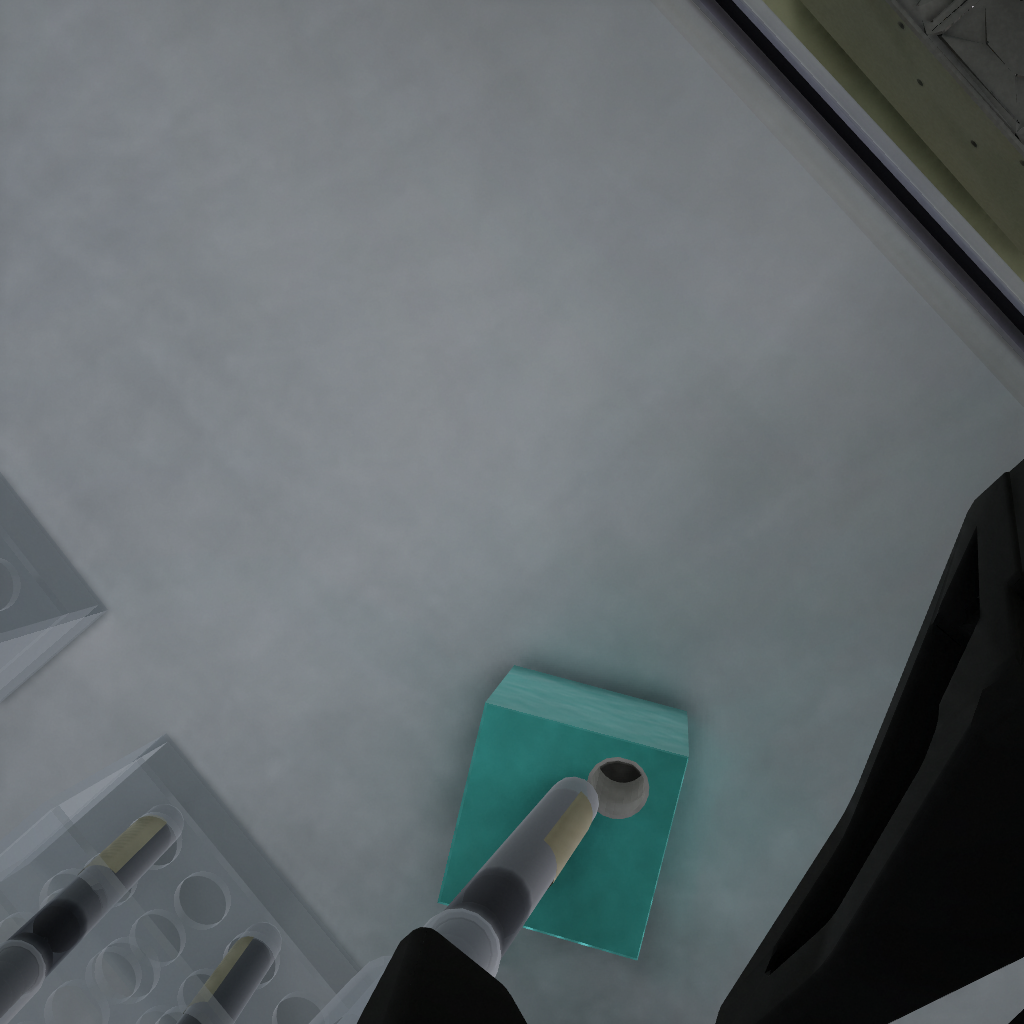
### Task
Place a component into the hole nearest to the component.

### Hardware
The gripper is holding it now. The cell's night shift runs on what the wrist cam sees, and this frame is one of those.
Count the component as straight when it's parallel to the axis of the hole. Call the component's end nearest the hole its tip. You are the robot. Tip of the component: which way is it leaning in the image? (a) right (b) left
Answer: a
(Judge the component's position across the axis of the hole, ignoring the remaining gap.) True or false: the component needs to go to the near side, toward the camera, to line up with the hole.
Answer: True
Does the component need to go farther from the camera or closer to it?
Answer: Closer to the camera, by 3 mm.
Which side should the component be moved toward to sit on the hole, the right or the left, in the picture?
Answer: right
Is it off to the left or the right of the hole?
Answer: left
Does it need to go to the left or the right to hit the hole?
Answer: right
